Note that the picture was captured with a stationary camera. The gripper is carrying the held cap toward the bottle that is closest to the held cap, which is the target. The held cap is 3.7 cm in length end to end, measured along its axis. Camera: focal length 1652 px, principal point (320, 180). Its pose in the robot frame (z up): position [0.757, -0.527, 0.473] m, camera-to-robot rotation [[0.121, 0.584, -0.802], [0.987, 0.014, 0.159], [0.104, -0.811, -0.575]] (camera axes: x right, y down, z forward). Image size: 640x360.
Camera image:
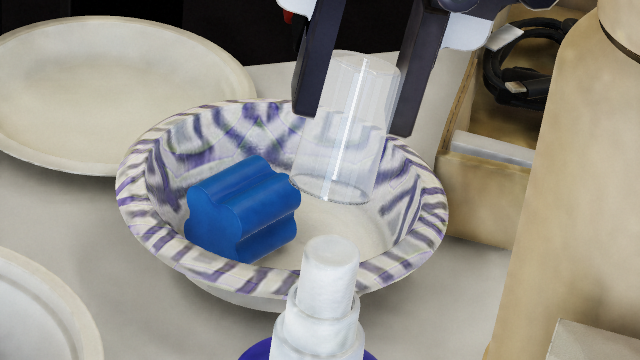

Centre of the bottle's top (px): (332, 250)
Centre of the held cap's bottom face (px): (329, 189)
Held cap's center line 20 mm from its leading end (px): (348, 120)
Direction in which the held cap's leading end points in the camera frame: [-0.25, 0.93, 0.27]
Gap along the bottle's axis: 23 mm
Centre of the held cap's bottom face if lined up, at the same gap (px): (341, 183)
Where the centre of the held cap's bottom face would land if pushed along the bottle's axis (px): (320, 256)

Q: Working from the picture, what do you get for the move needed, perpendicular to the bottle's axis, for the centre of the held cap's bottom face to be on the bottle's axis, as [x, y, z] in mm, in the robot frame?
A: [-2.9, 3.8, 0.0]

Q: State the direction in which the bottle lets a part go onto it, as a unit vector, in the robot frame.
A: [0.00, 0.00, -1.00]

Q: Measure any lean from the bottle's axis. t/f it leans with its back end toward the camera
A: false

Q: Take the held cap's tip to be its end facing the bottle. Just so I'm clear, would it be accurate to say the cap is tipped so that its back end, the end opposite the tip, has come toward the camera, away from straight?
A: No

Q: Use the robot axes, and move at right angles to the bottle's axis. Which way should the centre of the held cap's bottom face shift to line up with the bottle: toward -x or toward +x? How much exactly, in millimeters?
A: 3 mm -x

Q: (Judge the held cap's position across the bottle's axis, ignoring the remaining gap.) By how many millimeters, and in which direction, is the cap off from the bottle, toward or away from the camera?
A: 4 mm toward the camera

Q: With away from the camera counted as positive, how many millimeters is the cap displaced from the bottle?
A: -4 mm

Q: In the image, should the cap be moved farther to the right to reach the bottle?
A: Yes

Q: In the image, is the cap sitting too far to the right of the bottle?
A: No

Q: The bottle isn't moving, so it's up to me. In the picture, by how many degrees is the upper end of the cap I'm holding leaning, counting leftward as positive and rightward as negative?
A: -7°

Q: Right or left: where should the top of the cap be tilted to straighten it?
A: left
